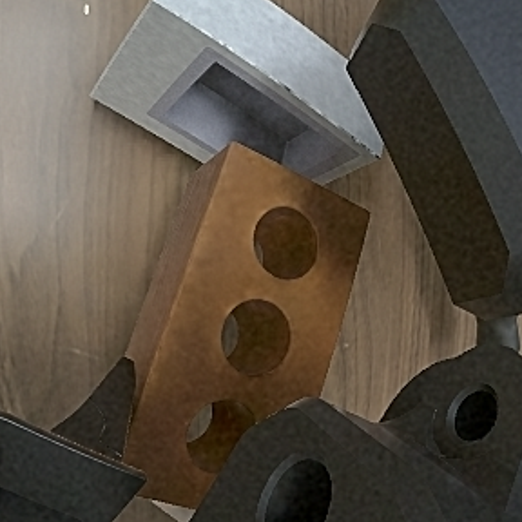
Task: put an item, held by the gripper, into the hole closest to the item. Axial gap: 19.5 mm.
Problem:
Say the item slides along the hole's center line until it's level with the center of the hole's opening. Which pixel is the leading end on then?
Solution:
(291, 145)
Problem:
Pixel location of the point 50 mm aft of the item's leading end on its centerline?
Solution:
(229, 339)
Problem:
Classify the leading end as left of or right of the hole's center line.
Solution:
right
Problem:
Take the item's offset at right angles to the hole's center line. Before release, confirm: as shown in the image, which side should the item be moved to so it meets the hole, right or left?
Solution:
Left
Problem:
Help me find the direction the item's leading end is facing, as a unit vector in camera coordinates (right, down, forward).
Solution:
[0.32, -0.92, 0.21]
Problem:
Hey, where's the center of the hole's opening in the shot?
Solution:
(248, 131)
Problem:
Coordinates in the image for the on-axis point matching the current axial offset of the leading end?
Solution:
(232, 176)
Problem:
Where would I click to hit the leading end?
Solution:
(277, 191)
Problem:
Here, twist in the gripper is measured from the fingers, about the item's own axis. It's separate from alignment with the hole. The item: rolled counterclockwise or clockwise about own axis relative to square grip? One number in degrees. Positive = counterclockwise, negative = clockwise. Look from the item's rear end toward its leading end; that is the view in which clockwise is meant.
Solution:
1
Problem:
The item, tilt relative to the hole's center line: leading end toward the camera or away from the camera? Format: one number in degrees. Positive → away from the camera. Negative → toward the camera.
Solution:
-9
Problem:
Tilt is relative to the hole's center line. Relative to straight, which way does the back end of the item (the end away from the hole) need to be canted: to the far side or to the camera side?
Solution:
Camera side
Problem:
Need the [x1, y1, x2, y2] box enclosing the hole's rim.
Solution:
[161, 61, 342, 186]
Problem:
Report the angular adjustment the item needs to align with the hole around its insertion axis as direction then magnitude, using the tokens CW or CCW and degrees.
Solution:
CW 6
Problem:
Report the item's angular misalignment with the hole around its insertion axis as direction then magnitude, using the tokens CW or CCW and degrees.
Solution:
CCW 6
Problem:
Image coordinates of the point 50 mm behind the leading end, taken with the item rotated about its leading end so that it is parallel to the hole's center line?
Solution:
(230, 335)
